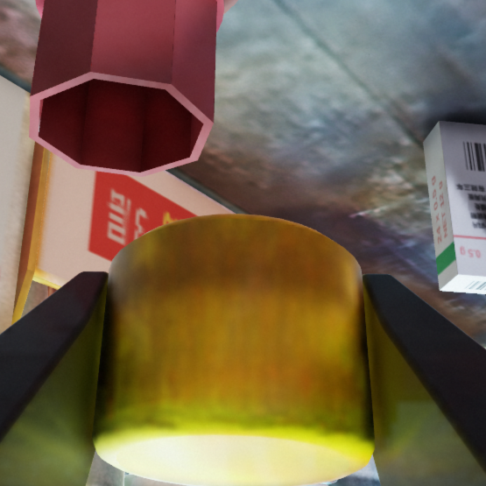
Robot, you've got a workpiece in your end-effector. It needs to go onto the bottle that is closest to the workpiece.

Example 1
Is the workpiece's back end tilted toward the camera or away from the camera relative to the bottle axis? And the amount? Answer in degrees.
toward, 4°
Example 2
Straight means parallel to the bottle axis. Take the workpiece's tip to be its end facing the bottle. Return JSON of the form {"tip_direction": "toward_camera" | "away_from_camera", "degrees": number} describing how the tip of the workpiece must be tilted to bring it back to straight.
{"tip_direction": "toward_camera", "degrees": 4}
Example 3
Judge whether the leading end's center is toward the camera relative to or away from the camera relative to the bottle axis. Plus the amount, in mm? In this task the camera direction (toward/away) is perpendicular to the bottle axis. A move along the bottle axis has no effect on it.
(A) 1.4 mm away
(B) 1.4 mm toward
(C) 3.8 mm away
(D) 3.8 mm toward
B
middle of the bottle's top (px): (119, 130)
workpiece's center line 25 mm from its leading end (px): (231, 453)
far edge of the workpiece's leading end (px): (224, 315)
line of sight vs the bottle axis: 58°
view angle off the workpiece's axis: 64°
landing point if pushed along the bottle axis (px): (235, 131)
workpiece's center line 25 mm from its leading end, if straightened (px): (232, 455)
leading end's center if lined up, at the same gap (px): (107, 266)
